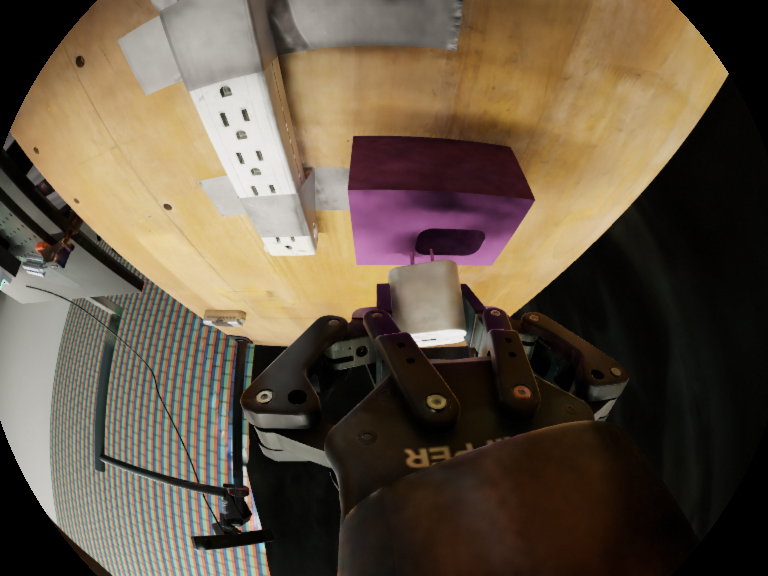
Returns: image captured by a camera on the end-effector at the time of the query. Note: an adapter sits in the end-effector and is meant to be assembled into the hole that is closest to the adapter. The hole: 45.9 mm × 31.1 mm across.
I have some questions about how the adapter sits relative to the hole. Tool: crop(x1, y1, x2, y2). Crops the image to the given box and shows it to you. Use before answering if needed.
crop(270, 160, 510, 400)
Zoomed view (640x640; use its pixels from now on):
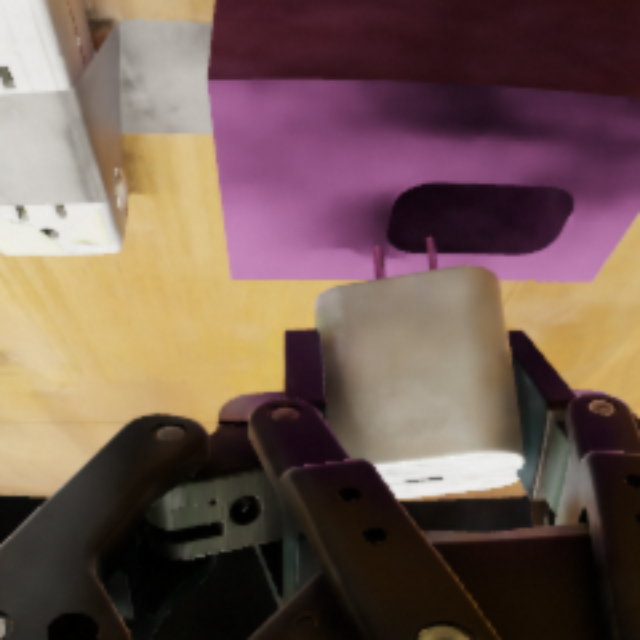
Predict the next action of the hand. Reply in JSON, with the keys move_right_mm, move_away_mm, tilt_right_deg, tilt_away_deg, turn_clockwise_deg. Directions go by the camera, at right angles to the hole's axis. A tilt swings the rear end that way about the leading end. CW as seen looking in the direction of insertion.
{"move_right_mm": 19.2, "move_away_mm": 6.4, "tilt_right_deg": 0, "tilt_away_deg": 1, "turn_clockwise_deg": 19}
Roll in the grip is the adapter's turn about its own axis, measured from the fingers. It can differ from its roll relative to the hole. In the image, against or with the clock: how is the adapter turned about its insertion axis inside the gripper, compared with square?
against the clock
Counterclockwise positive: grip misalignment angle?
+20°
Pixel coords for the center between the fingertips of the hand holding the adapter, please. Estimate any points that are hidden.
(401, 366)
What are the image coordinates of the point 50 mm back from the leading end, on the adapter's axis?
(421, 445)
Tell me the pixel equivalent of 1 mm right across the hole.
4.0
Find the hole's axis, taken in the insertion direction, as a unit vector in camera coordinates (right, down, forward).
[-0.02, -0.90, 0.43]
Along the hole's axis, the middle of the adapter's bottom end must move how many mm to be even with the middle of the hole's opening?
8 mm
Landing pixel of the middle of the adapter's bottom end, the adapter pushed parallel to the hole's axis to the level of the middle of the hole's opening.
(401, 216)
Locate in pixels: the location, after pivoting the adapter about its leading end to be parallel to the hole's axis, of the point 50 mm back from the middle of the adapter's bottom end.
(421, 447)
